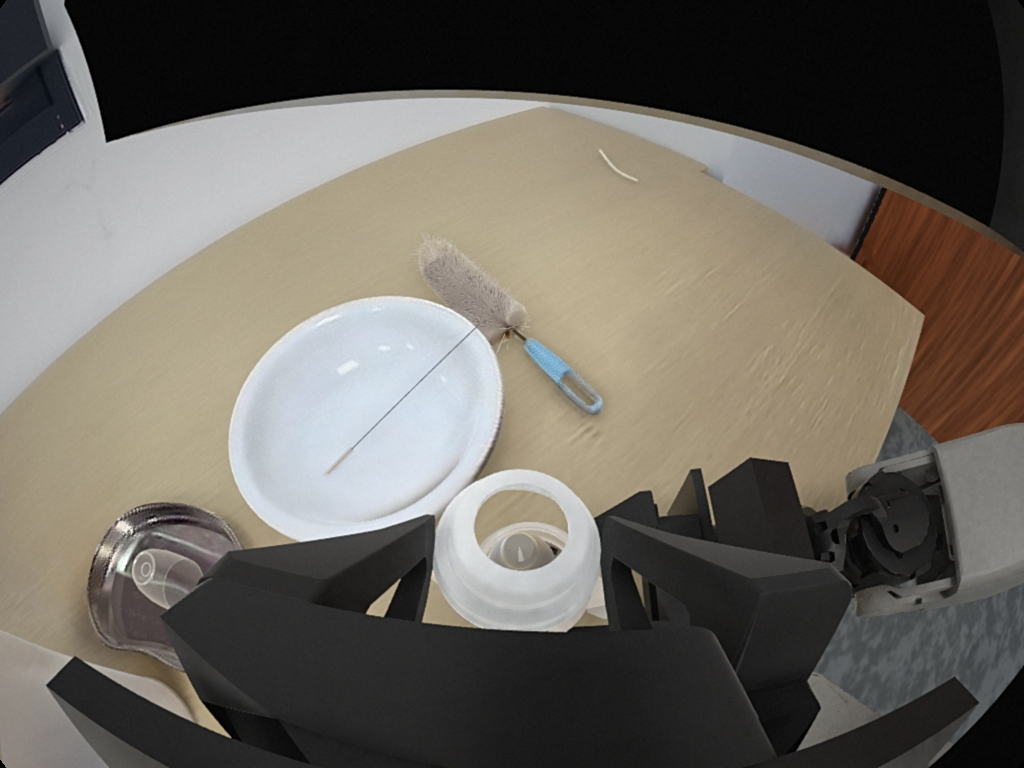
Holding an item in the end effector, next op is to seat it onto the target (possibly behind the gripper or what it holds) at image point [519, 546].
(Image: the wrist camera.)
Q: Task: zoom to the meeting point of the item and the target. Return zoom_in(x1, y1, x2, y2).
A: zoom_in(400, 420, 640, 660)
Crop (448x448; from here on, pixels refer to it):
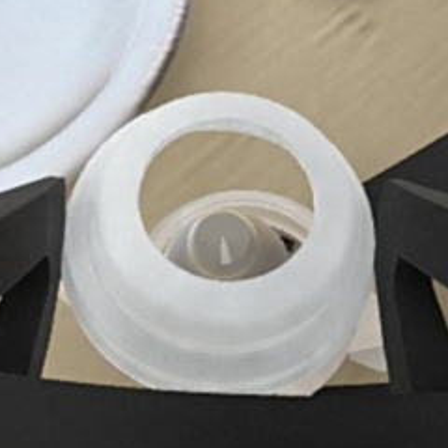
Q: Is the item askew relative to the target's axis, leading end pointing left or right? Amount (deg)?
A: left, 6 deg
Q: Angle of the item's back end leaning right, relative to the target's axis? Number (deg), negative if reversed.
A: +6
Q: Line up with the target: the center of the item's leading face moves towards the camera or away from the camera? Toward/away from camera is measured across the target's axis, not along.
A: away
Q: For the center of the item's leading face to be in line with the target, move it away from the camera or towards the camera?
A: away
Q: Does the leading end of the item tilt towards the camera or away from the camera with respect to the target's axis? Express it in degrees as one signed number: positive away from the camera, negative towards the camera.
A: -4
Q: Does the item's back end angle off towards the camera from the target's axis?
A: no
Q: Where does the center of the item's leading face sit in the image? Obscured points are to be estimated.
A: x=217, y=251
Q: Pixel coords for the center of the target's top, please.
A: x=222, y=236
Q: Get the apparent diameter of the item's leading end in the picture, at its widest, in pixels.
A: 310 px
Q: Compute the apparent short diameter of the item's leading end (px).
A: 284 px
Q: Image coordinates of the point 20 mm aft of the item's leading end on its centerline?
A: x=226, y=206
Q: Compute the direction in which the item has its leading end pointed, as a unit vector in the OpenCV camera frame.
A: [-0.05, 0.66, 0.75]
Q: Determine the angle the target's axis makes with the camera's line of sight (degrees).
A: 16 deg
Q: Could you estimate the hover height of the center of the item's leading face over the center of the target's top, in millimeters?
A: 3.7 mm
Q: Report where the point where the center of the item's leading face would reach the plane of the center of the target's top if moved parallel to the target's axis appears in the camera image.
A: x=218, y=256
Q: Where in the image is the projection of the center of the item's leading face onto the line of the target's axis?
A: x=221, y=230
